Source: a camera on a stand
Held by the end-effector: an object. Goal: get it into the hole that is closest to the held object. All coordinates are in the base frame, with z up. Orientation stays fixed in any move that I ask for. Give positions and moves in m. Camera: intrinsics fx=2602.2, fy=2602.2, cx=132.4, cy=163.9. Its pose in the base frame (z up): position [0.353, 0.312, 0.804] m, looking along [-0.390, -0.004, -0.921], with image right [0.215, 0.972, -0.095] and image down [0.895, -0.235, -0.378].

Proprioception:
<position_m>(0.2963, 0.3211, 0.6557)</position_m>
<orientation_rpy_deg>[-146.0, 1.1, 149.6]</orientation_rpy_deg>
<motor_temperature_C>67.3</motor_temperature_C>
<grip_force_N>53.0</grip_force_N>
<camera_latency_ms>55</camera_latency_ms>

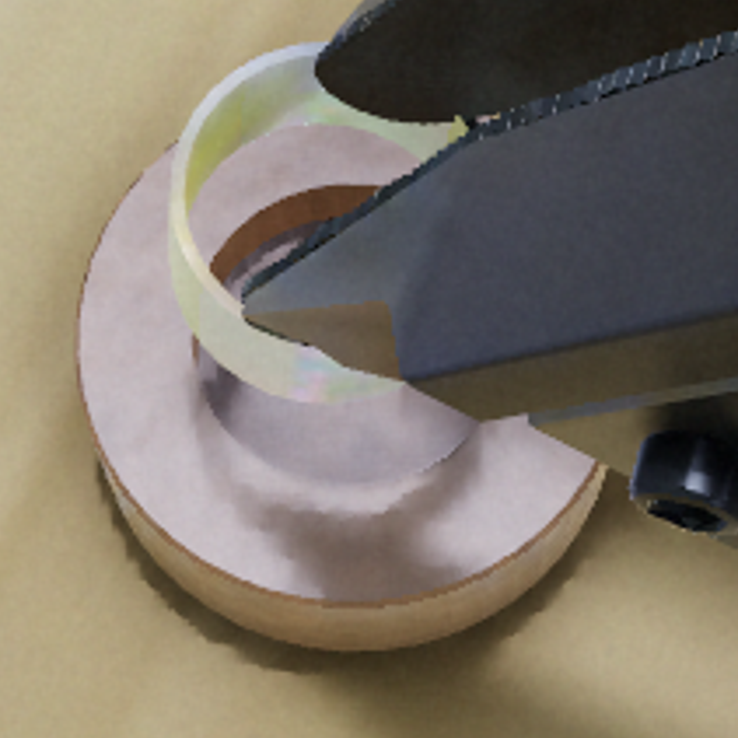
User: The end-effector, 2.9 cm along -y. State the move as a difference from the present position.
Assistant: (0.0000, -0.0290, 0.0000)
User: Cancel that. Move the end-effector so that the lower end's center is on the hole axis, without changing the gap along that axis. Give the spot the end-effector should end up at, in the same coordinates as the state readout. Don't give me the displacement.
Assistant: (0.2954, 0.3226, 0.6557)
